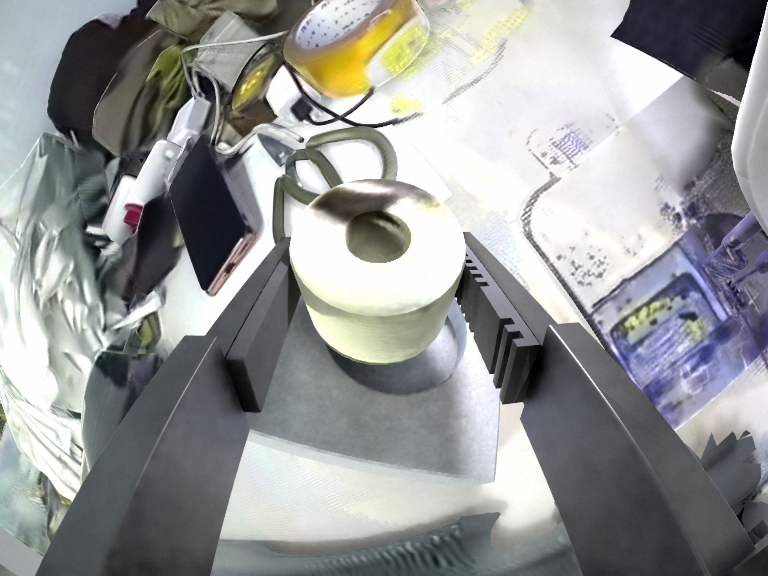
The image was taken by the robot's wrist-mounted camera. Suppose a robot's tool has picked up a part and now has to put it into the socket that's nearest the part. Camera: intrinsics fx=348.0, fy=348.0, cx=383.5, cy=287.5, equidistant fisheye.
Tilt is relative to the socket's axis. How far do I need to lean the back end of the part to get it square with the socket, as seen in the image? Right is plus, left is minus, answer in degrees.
4.9°
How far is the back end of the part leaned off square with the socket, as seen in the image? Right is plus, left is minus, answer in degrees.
-4.9°
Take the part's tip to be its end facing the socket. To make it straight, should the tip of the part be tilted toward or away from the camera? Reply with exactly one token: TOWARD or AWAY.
TOWARD
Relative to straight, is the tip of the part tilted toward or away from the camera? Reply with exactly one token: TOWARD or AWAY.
AWAY
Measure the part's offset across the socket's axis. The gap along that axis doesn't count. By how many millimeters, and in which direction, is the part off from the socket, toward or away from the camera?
3.4 mm away from the camera
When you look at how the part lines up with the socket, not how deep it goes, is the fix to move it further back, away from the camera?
No
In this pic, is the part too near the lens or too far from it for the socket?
Too far
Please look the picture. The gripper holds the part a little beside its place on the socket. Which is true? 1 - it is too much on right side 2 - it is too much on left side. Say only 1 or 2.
2
